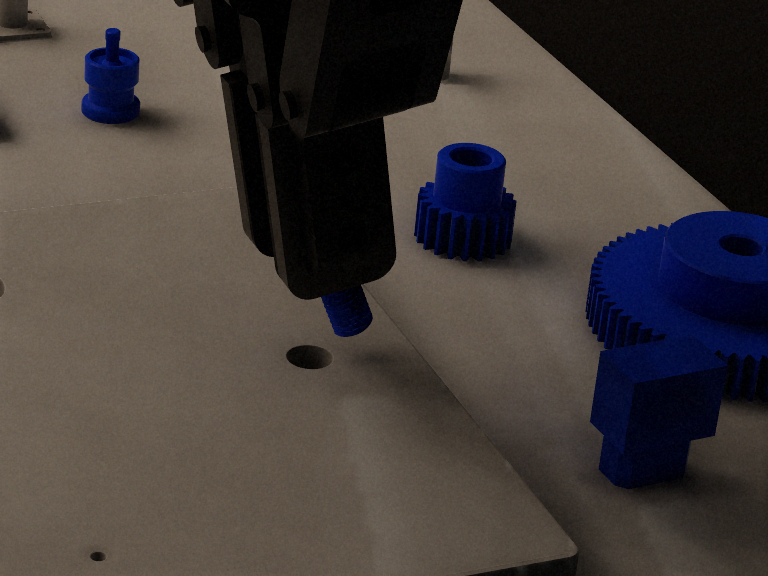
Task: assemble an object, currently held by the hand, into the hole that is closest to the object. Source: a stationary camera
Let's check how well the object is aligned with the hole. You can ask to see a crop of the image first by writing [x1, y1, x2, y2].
[270, 240, 470, 440]
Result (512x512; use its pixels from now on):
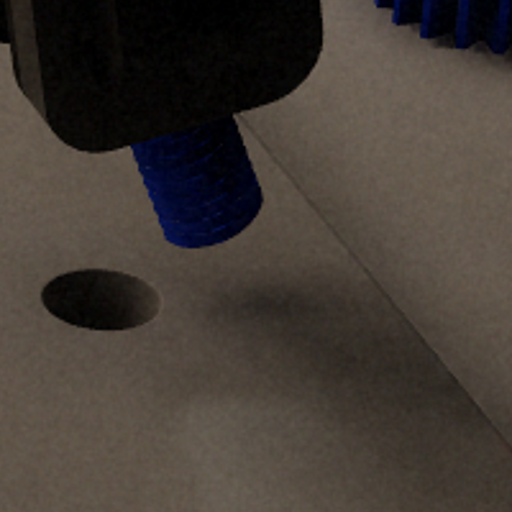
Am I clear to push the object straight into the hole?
No. Swing the object's upper end 21.1 degrees right and 7.9 degrees to the far side, pivoting on its lower end. Shift the object 8.0 mm left and 3.6 mm to the near side. Then guide it straight in.
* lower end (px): [213, 214]
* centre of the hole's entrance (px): [102, 298]
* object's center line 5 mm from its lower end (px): [194, 164]
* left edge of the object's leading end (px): [161, 226]
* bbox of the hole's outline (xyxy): [44, 269, 159, 328]
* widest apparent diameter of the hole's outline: 116 px
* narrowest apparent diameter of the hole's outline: 58 px
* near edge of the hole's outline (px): [99, 328]
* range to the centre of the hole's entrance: 44.5 cm
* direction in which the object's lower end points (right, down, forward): [0.28, 0.78, 0.56]
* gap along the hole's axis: 6.1 mm
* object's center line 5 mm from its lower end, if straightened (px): [218, 157]
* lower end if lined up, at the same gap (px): [107, 228]
